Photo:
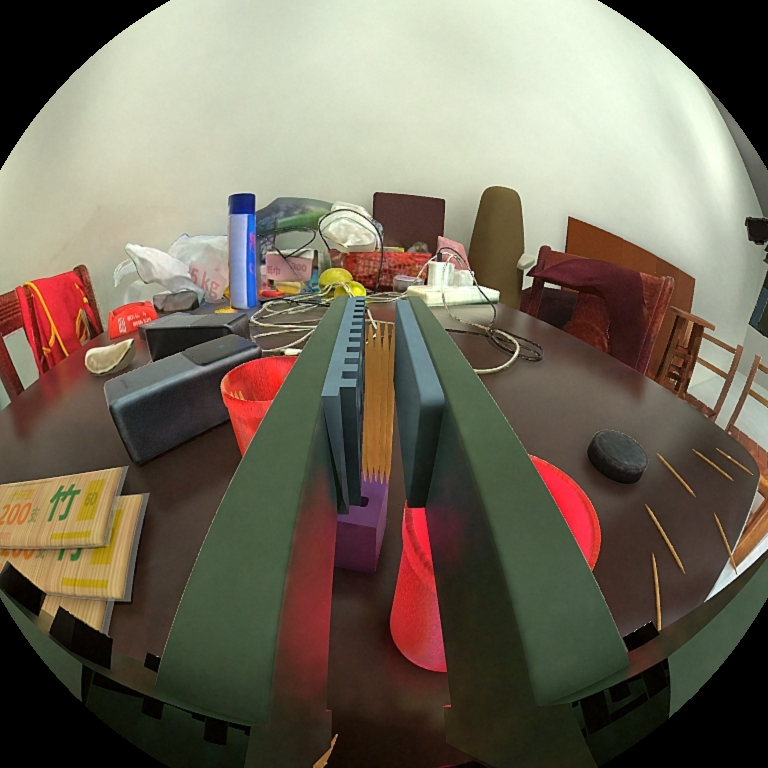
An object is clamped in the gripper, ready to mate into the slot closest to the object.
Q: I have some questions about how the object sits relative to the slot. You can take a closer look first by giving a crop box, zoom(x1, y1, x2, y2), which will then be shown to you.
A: zoom(300, 370, 450, 520)
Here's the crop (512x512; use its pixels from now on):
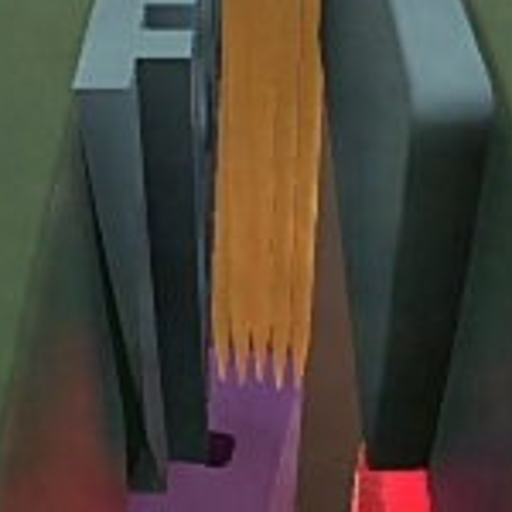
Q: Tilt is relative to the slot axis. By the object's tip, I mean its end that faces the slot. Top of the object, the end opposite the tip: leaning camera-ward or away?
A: Camera-ward
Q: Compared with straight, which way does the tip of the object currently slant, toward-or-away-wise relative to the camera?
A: Away from the camera
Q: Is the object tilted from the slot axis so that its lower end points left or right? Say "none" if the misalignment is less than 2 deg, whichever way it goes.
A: none
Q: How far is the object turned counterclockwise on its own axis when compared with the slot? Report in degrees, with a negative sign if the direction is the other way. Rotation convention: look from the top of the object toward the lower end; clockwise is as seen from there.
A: 6
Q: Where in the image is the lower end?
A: [261, 380]
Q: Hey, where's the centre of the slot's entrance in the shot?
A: [183, 443]
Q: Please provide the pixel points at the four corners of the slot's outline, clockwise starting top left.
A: [142, 418], [237, 435], [227, 470], [129, 452]
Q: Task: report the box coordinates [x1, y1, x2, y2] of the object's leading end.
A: [220, 368, 301, 393]
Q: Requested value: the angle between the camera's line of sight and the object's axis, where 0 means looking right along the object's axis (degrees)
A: 40 deg
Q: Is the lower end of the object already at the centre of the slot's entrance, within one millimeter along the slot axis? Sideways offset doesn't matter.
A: No
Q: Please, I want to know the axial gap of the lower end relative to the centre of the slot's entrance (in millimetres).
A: 10 mm
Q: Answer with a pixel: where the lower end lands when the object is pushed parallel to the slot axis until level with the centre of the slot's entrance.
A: [259, 438]
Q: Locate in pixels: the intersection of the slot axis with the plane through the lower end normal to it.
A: [181, 386]
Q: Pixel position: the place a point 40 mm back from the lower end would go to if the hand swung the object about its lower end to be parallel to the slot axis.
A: [272, 55]
